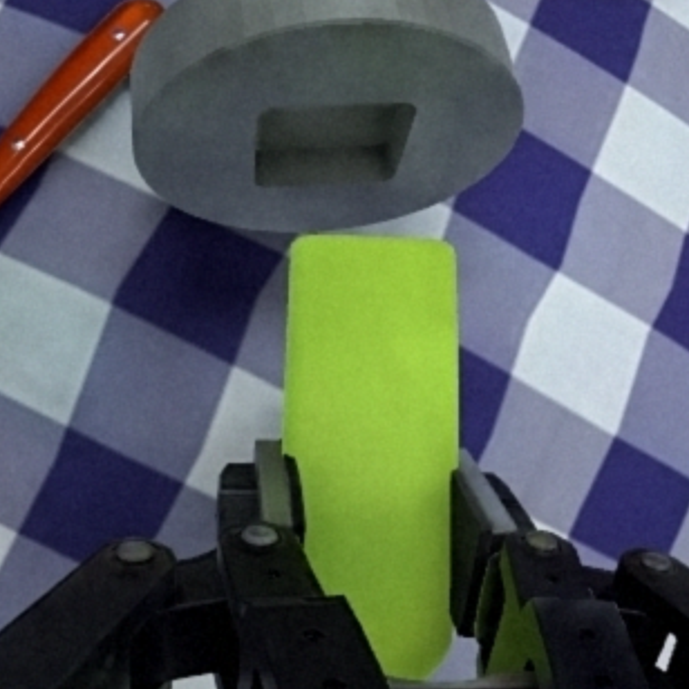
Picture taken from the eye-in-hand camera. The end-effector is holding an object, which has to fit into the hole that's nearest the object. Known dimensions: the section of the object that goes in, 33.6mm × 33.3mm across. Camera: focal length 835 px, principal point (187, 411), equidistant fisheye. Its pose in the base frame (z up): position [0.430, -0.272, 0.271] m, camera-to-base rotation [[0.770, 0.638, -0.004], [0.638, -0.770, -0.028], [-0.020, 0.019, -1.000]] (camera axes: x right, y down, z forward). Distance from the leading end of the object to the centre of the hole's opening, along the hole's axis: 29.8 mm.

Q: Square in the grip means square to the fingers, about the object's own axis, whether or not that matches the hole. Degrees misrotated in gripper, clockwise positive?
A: -7°
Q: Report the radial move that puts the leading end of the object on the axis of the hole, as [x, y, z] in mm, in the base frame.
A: [-3.3, -3.1, -0.1]
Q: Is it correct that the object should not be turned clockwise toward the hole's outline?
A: No
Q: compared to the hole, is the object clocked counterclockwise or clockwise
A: counterclockwise
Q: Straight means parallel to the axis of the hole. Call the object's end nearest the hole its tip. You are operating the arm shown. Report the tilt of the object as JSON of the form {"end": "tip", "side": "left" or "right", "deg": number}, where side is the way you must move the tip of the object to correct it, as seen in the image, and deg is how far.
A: {"end": "tip", "side": "left", "deg": 8}
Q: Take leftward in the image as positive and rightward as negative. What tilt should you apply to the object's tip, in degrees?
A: 8°
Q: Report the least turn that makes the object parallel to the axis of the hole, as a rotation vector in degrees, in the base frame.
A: [-3, 0, 7]
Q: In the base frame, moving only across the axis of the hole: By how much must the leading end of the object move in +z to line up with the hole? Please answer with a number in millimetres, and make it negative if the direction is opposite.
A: 0
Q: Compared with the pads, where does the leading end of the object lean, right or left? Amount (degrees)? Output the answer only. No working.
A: 1° right
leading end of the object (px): (369, 263)
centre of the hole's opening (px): (331, 147)
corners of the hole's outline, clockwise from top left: (256, 108), (419, 102), (393, 181), (253, 188)
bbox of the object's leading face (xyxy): [292, 230, 454, 292]
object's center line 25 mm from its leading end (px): (367, 374)
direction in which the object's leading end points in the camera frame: [0.07, -0.98, 0.21]
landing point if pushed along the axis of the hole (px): (350, 146)
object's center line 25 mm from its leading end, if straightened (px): (384, 373)
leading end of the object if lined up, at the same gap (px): (348, 264)
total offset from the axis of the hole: 5 mm
